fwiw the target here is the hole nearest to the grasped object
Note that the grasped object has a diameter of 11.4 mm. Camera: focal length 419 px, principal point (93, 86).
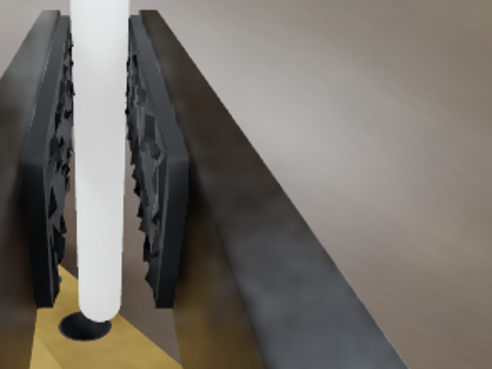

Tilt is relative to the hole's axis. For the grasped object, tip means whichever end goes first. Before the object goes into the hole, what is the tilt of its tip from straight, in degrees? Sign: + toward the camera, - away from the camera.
-25.4°
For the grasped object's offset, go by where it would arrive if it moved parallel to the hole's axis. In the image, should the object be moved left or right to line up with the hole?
Left
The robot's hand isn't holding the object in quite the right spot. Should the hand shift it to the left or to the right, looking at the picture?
It should shift it to the left.
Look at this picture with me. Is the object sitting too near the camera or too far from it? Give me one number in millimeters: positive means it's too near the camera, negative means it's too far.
-2.1 mm
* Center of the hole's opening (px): (85, 325)
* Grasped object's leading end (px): (99, 304)
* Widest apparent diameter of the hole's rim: 49 px
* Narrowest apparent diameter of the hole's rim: 28 px
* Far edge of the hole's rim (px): (85, 312)
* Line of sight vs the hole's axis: 60.2°
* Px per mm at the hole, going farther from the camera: 2.1
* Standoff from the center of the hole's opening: 4.5 mm
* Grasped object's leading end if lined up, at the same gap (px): (84, 308)
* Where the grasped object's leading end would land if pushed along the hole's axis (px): (100, 320)
